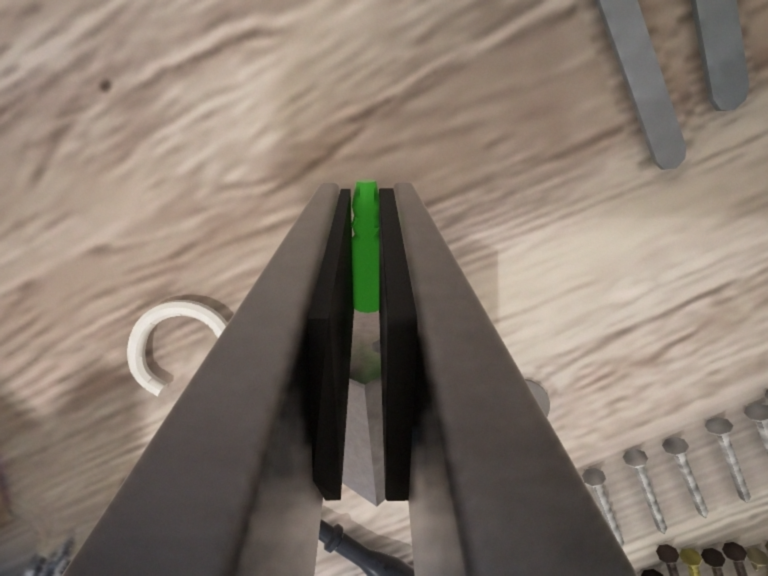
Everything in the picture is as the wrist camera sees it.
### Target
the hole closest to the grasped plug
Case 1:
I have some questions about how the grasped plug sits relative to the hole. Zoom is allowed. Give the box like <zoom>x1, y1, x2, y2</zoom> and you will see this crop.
<zoom>230, 120, 500, 390</zoom>
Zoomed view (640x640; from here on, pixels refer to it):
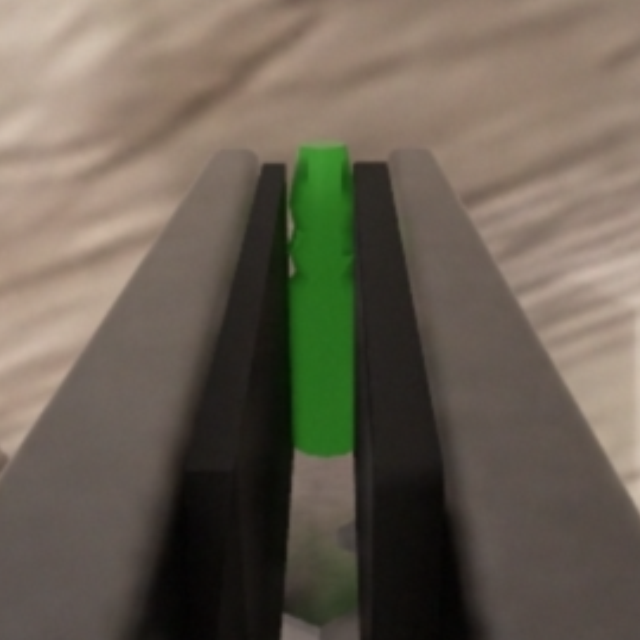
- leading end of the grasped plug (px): (326, 441)
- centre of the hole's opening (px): (382, 533)
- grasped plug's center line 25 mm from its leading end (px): (322, 179)
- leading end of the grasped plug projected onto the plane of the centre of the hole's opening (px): (334, 515)
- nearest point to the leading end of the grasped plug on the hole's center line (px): (375, 455)
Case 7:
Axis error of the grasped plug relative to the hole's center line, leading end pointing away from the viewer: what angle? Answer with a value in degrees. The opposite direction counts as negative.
9
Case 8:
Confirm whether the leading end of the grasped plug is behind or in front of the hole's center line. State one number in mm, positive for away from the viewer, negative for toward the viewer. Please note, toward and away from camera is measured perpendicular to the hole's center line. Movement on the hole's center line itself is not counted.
6
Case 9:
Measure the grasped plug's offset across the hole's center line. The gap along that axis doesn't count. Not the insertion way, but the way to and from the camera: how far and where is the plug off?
6 mm too far from the camera
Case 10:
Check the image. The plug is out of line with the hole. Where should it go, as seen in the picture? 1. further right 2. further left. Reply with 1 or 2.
1
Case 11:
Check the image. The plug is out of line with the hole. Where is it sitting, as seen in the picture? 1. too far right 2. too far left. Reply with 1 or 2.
2
